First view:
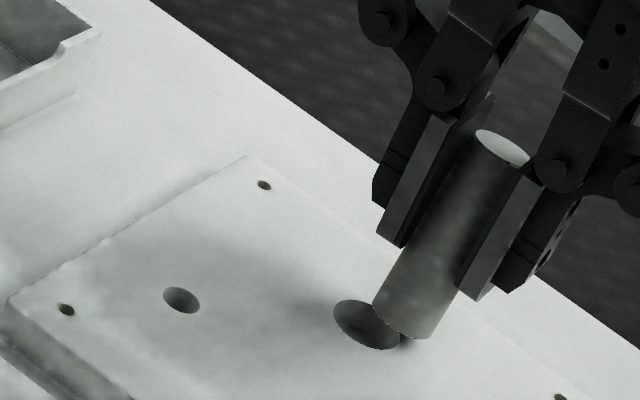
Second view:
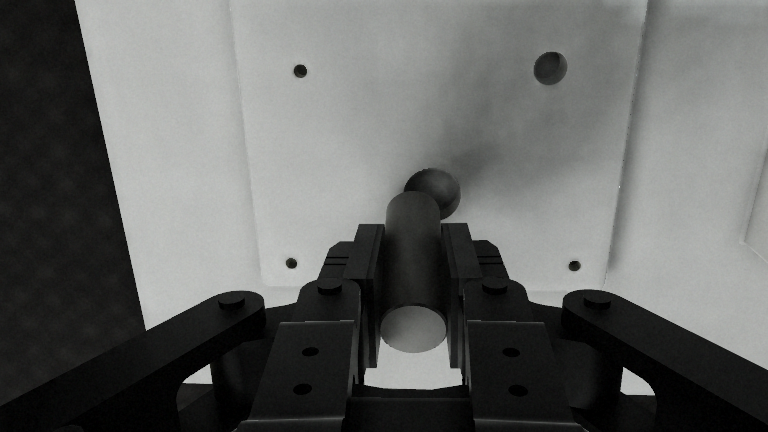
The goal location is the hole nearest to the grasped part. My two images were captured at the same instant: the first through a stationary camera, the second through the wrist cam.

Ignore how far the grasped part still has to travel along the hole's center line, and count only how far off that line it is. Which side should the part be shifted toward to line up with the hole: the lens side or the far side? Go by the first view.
the lens side
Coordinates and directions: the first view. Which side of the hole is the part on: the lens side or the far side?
the far side
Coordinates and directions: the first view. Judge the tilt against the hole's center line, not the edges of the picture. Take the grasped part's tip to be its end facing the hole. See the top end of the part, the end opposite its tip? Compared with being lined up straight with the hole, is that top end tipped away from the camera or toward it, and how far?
Away from the camera, 10 degrees.
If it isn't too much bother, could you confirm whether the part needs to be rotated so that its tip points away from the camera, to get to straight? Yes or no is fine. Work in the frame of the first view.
Yes
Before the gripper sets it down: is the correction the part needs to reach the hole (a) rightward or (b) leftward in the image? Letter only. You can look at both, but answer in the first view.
b
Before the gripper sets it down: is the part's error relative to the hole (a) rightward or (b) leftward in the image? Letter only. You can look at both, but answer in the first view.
a
